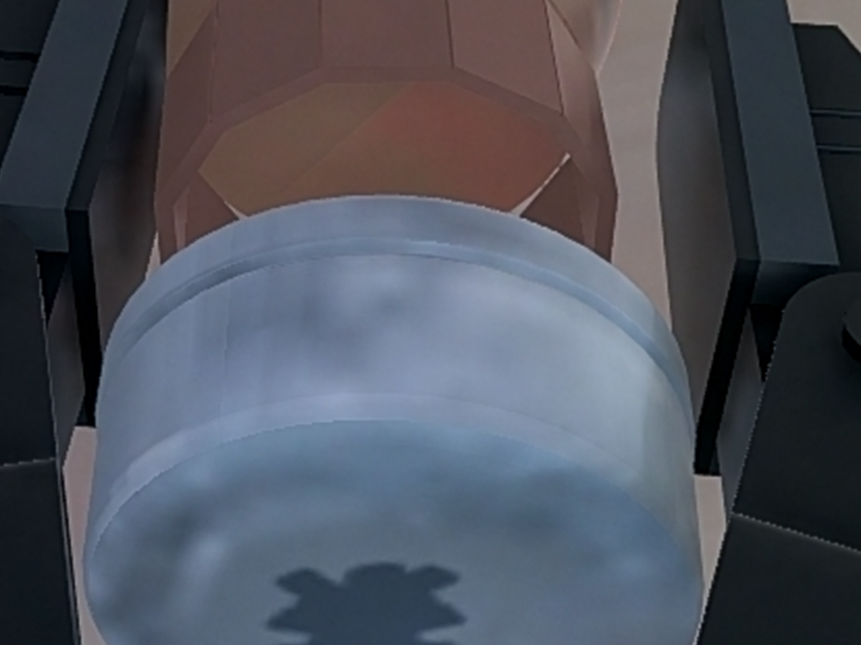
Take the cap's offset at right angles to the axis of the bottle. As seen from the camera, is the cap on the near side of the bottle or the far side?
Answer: far
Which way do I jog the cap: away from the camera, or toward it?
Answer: toward
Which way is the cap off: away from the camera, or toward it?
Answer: away
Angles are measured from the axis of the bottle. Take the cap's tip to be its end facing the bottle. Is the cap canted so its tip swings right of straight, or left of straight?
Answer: Right
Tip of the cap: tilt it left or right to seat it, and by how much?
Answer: Left by 3°
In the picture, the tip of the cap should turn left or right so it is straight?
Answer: left
